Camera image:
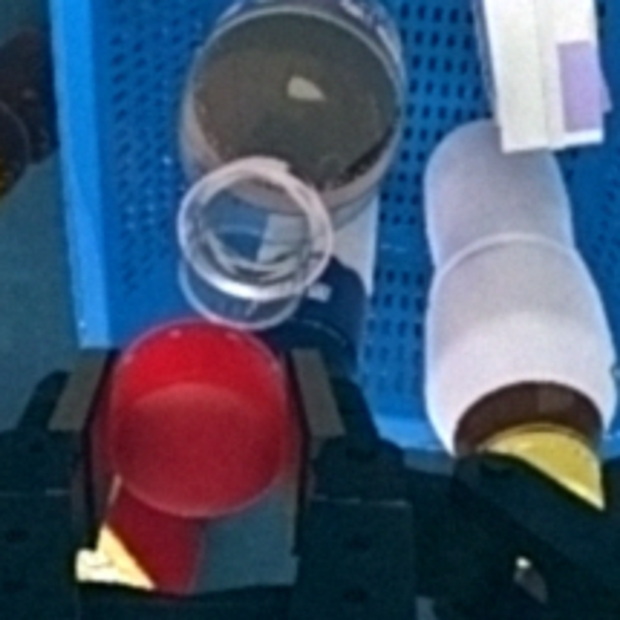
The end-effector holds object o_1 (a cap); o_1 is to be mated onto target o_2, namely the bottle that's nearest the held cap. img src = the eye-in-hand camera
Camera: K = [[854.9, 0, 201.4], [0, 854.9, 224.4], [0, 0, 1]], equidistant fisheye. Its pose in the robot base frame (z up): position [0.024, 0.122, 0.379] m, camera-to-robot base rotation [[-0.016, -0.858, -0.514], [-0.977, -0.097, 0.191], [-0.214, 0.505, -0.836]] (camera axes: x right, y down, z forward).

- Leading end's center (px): (199, 395)
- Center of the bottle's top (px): (240, 279)
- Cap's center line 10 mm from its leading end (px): (198, 428)
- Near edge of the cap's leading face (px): (219, 321)
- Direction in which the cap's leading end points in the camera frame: [0.01, -0.37, 0.93]
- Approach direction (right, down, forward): [0.21, -0.50, 0.84]
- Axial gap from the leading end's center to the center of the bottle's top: 26.1 mm
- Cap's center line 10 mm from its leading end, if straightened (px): (186, 434)
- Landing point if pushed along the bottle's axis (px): (227, 309)
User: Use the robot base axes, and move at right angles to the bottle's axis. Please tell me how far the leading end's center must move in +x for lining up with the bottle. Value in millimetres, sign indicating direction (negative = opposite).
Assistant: 7.7
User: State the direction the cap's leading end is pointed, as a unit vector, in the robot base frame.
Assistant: [-0.16, 0.20, -0.97]
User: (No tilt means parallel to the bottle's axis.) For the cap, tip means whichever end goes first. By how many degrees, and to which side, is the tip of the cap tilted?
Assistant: 9° to the left
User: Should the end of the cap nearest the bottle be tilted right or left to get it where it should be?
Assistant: right
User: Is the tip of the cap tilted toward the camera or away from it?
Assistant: away
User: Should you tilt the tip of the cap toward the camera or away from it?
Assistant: toward
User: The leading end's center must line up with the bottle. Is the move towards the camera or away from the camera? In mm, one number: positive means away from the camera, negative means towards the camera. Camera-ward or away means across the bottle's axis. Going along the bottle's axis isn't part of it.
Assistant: -8.1
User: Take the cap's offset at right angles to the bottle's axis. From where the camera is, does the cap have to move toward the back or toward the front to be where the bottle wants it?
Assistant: front
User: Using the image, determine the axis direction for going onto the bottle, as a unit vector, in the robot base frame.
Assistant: [0.00, 0.00, -1.00]
